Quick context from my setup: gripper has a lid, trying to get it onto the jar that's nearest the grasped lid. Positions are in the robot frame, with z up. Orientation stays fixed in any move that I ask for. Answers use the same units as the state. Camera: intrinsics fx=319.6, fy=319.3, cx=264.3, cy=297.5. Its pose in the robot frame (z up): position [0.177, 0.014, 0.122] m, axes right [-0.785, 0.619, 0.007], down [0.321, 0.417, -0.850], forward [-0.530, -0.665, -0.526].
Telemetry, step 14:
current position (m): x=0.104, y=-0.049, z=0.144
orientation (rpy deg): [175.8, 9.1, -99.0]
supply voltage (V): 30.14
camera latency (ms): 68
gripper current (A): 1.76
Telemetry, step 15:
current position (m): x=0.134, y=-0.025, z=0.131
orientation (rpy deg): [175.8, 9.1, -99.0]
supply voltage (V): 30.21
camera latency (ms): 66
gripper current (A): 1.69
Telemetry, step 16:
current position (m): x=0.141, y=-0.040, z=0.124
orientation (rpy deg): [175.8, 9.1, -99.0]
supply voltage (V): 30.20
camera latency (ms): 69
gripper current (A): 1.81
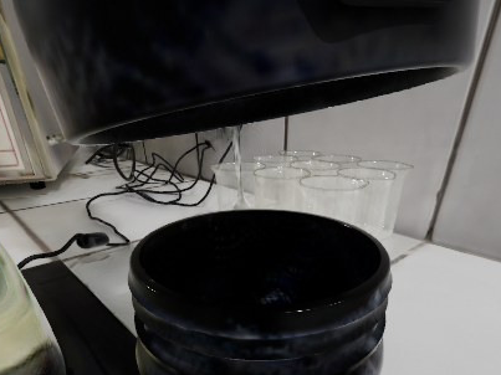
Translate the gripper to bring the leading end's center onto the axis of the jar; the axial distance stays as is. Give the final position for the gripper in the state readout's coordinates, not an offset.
x=0.140, y=-0.042, z=0.124
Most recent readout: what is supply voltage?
30.20 V
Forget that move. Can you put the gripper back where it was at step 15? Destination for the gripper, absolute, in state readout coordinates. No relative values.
x=0.134, y=-0.025, z=0.131
